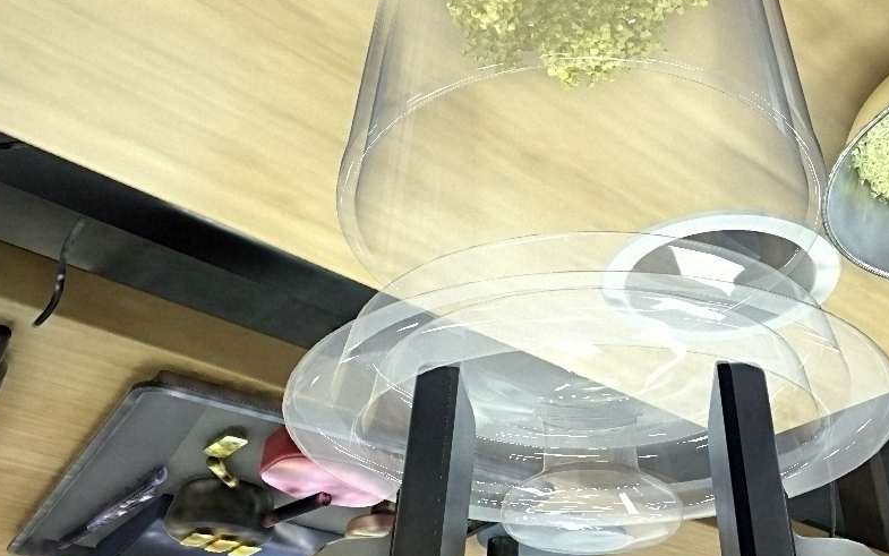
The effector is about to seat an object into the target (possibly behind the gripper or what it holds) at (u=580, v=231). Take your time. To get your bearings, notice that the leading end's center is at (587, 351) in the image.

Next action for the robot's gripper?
Swing the object's back end 3° nearer to the camera, pivoting on its leading end. Shift the object 1 mm to the left and 1 mm further from the camera. Then guide it straight in.
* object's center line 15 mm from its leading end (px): (590, 441)
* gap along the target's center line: 25 mm
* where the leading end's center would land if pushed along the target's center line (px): (584, 227)
